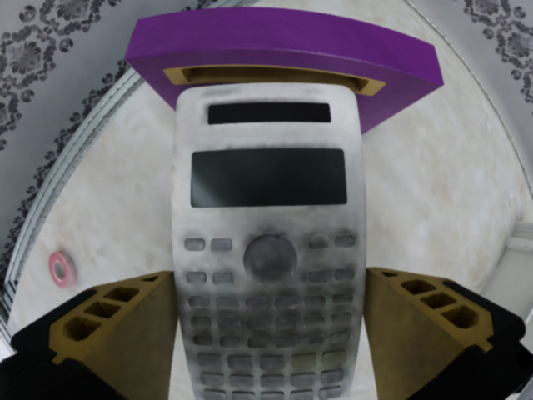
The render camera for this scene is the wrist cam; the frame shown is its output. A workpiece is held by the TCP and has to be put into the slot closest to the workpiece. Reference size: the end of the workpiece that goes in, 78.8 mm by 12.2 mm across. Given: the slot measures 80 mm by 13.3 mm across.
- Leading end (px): (266, 88)
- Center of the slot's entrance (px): (276, 75)
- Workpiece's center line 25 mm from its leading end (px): (267, 139)
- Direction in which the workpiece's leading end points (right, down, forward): [-0.02, -1.00, 0.08]
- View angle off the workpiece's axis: 58 degrees
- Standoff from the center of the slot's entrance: 3 mm
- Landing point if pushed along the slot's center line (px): (266, 82)
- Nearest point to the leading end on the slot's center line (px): (276, 81)

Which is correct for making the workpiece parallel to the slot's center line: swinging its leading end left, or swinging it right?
Right

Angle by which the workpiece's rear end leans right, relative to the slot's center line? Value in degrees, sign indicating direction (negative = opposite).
3

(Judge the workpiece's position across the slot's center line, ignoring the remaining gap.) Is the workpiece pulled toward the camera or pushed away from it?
pushed

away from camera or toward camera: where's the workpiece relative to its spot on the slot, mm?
away from camera, 7 mm
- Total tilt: 6 degrees
